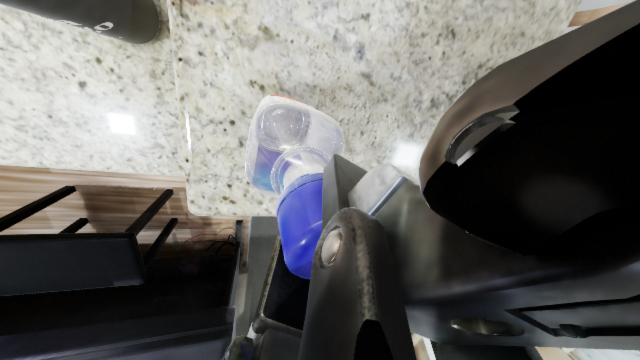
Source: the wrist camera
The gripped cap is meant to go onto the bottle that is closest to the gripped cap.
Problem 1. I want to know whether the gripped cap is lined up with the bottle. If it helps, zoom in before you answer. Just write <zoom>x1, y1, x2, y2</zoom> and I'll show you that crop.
<zoom>230, 130, 350, 250</zoom>
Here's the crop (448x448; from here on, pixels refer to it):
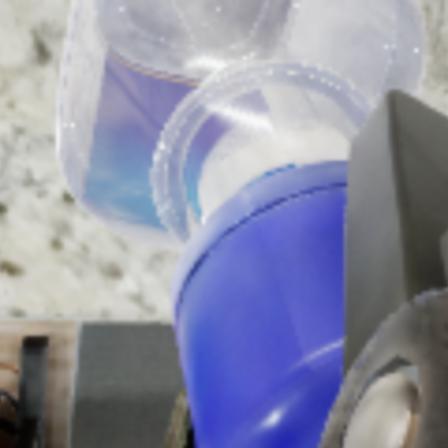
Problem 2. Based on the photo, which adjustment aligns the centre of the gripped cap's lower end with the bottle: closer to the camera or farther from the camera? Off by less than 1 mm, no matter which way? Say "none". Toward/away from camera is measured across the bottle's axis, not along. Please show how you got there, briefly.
Leading end at (315, 277), bottle at (305, 248)
Gap along the axis ≈ 5.4 mm
Pushed straight on, it lands at (305, 251)
Its miss has a component of 2.5 px farther from the camera
Scale that way ≈ 7.35 px/mm
Offset = 2.5 / 7.35 = 0.3 mm
So: none
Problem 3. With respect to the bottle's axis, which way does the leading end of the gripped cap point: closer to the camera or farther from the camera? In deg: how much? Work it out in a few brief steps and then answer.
If it were straight, the gripped cap would be seen about 36° from end-on
It's seen about 46° from end-on
Its tail end leans 46 - 36 = 10° farther from the camera, so its leading end points closer to the camera
So: Closer, 10°
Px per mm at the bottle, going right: 8.8
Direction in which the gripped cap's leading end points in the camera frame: [-0.29, -0.58, 0.76]
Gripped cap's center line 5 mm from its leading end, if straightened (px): (326, 304)
